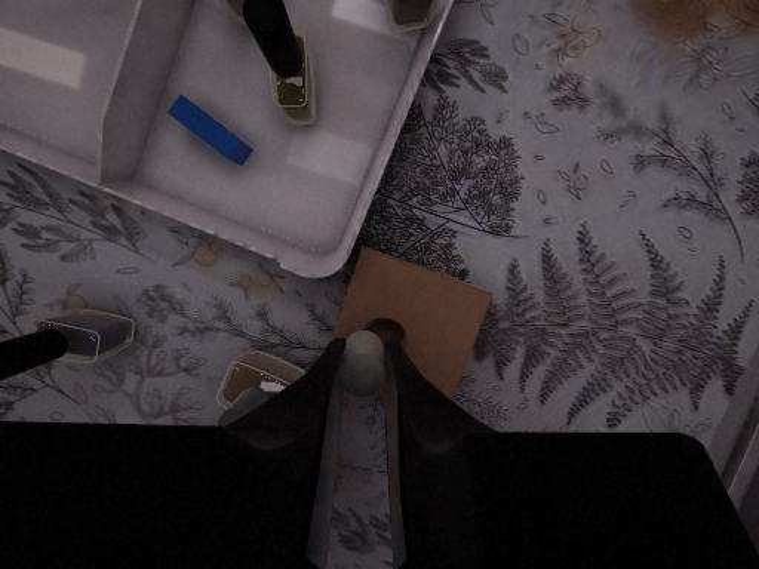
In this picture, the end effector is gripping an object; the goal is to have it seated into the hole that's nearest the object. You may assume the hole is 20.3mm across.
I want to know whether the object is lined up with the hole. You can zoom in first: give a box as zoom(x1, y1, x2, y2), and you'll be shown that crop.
zoom(280, 250, 430, 400)
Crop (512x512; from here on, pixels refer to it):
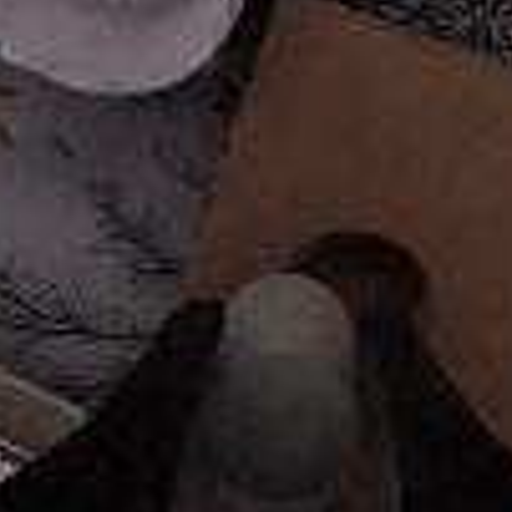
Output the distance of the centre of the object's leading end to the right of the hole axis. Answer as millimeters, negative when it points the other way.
-8.3
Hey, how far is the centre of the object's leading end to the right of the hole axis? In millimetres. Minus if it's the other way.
-8.3
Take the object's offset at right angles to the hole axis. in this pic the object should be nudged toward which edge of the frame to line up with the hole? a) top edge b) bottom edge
b
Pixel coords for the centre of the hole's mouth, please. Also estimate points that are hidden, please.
(352, 310)
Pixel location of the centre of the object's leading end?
(285, 338)
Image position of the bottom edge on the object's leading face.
(285, 403)
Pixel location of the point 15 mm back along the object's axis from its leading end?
(283, 379)
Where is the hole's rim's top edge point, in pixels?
(352, 230)
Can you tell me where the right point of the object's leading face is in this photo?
(352, 337)
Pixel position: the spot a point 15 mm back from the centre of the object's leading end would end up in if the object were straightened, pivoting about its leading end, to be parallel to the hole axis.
(284, 380)
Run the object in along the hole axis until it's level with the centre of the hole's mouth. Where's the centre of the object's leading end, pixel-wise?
(286, 293)
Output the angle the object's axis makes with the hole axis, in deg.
1°
